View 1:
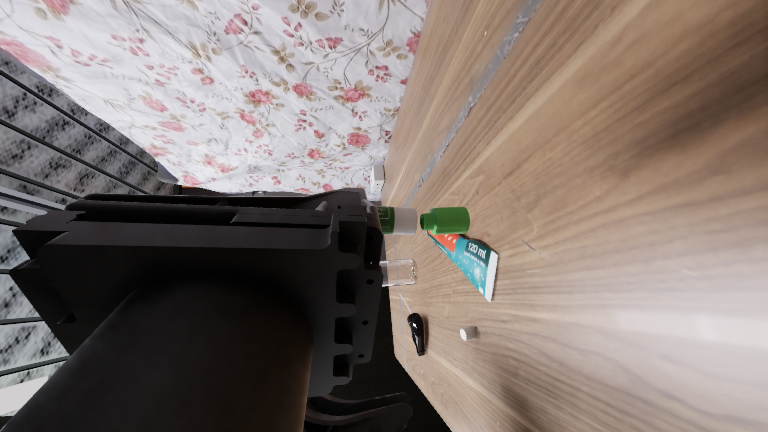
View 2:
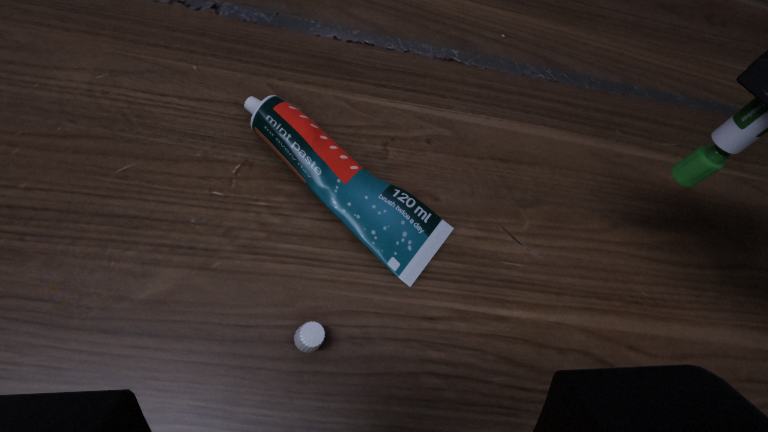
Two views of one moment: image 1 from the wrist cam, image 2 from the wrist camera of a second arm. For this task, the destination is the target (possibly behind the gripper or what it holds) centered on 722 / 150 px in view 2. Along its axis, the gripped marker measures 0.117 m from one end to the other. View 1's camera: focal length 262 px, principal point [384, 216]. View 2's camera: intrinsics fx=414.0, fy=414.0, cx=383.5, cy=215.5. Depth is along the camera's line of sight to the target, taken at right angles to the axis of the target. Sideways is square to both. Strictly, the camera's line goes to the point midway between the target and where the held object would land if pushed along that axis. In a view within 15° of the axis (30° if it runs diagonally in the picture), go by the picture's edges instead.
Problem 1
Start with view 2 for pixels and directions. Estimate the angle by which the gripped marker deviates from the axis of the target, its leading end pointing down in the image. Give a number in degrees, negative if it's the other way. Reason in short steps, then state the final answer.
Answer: Leading end at [724, 143]
20 mm back along its center line: [758, 117]
If it were straight, that would be at [759, 119]
The difference has a component of 2.9 px up in the image
At about 2.07 px/mm, that's 2.9 / 2.07 = 1.4 mm
Its back end leans asin(1.4 / 20) = 4° that way, so its leading end points down in the image
Answer: 4
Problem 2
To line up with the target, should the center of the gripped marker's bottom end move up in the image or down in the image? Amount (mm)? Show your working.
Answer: Leading end at [724, 143], target at [722, 150]
Gap along the axis ≈ 4.3 mm
Pushed straight on, it lands at [717, 147]
Its miss has a component of 4.6 px up in the image
Scale that way ≈ 1.88 px/mm
Offset = 4.6 / 1.88 = 2.4 mm
Answer: Down, 2.4 mm
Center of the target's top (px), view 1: [422, 222]
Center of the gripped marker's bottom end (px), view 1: [414, 221]
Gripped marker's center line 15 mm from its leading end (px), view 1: [390, 220]
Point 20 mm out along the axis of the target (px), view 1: [390, 223]
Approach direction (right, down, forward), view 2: [-0.20, 0.46, 0.86]
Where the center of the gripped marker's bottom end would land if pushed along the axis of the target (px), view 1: [420, 221]
